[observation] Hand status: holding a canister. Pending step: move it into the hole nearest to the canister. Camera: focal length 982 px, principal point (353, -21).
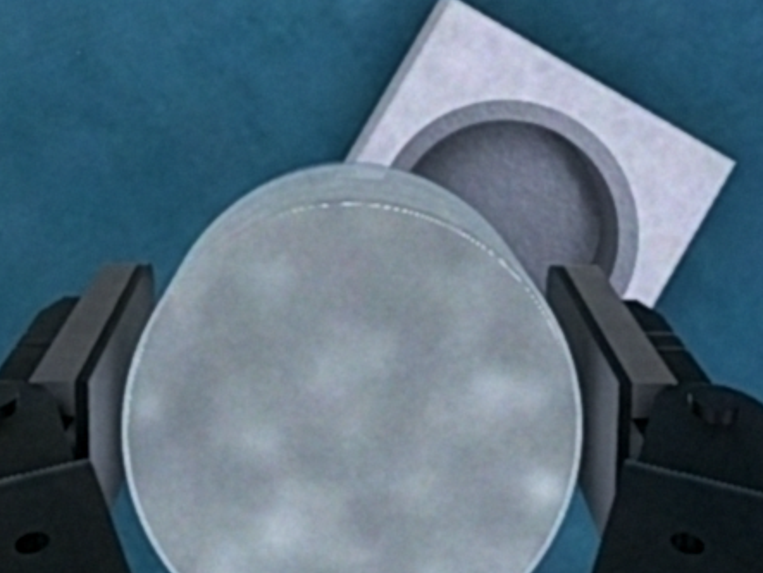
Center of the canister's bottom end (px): (349, 342)
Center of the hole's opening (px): (505, 233)
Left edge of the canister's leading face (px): (168, 343)
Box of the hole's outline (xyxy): [391, 119, 619, 348]
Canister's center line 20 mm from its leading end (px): (351, 395)
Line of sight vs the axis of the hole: 16°
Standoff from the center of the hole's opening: 97 mm
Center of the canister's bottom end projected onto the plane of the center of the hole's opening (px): (351, 208)
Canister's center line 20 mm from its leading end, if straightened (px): (349, 394)
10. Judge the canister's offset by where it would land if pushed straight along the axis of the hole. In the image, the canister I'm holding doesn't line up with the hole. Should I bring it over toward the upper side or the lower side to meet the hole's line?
lower
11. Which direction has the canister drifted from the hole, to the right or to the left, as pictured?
It has drifted to the left.
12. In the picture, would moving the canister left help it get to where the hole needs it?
No
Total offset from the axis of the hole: 40 mm
